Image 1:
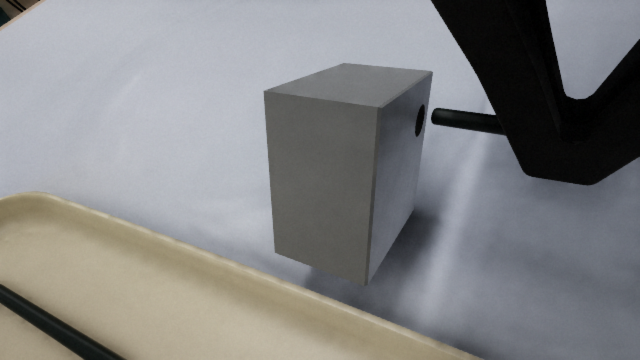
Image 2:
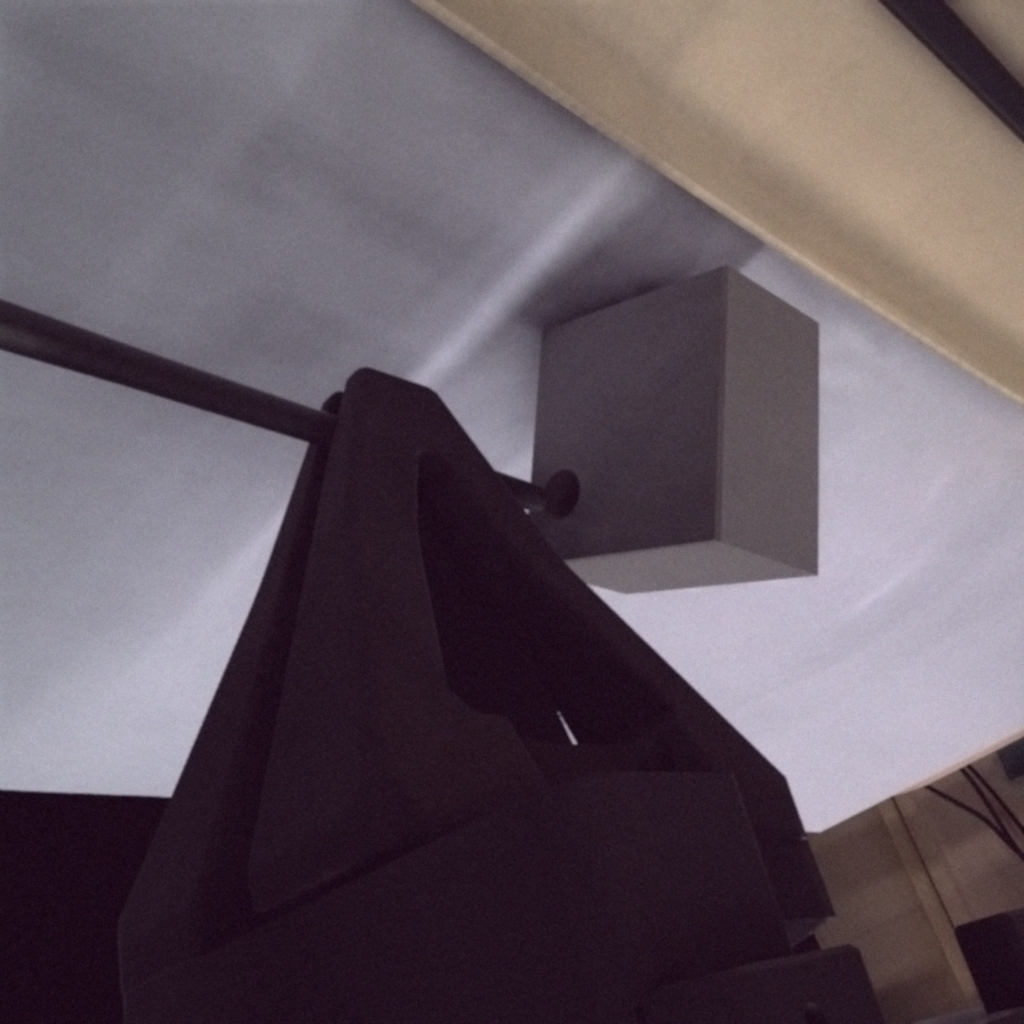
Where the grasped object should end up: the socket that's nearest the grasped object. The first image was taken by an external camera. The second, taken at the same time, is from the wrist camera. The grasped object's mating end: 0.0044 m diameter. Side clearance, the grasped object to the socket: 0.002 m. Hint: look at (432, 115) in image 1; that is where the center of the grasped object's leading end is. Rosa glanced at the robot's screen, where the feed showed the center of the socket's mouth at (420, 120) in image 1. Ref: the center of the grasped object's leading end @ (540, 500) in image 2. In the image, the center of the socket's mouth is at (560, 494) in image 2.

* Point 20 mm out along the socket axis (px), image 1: (504, 133)
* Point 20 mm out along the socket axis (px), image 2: (467, 463)
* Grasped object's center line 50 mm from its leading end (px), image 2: (270, 412)
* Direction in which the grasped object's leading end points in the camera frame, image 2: [0.72, 0.22, 0.66]
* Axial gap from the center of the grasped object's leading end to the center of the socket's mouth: 2 mm
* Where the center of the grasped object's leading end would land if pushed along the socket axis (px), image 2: (551, 503)
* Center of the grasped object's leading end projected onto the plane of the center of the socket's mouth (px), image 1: (422, 114)

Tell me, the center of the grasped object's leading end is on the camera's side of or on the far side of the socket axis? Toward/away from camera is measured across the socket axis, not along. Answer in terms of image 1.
Far side

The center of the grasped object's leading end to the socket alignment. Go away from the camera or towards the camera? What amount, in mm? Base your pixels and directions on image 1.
Towards, 2 mm
